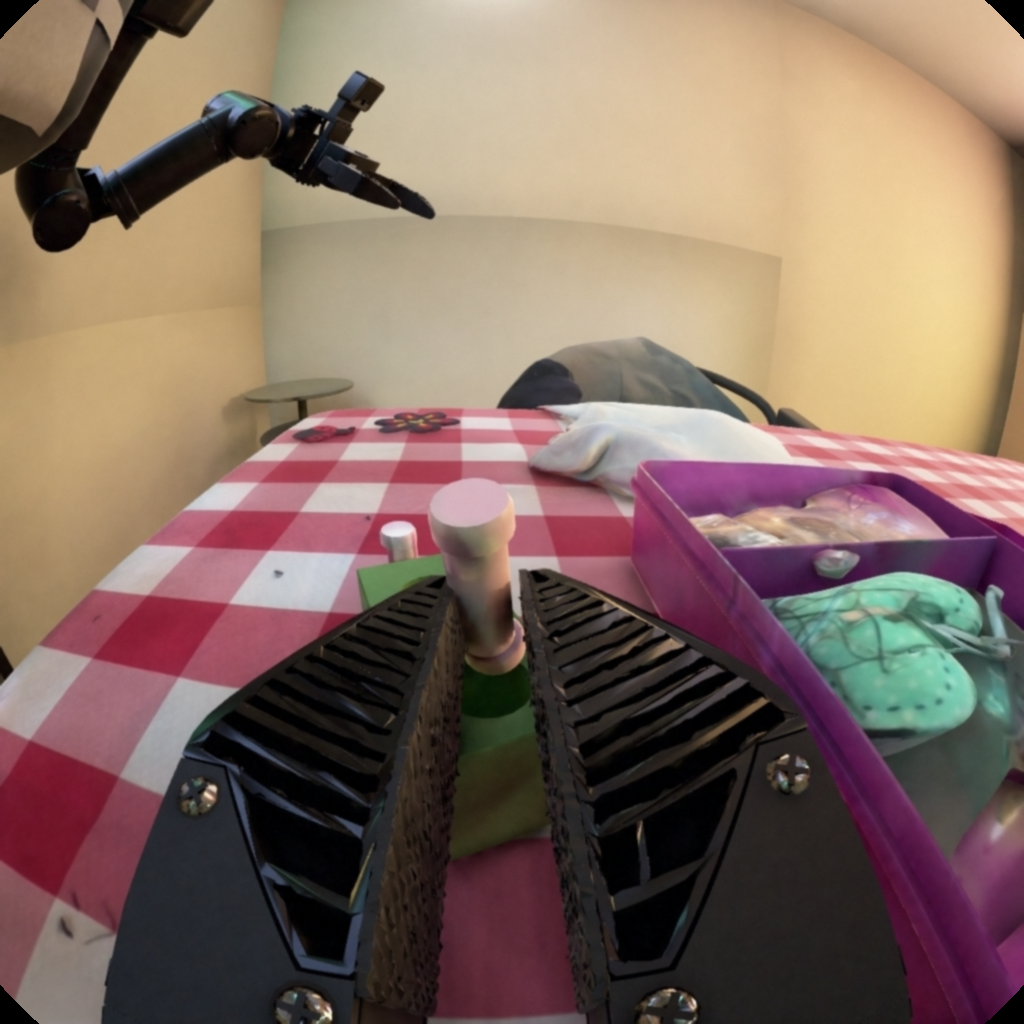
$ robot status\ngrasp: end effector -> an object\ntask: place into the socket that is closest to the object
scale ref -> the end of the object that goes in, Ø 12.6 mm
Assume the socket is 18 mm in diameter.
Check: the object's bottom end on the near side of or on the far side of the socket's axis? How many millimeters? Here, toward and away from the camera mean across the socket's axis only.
7.3 mm to the far side
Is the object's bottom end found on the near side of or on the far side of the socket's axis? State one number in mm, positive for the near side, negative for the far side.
-7.3
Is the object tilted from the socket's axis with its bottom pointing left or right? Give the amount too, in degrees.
6° right
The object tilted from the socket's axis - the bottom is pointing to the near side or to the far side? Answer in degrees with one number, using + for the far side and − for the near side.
15
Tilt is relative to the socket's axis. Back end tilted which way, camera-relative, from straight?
Toward the camera.
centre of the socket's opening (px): [487, 683]
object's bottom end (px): [494, 651]
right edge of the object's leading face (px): [525, 650]
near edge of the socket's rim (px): [486, 719]
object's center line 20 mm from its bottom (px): [484, 588]
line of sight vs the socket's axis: 45°
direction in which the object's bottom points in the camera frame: [0.06, 0.76, 0.64]
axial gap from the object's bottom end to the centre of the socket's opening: 2.0 mm
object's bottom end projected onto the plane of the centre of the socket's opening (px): [494, 659]
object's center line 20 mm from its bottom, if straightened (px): [496, 568]
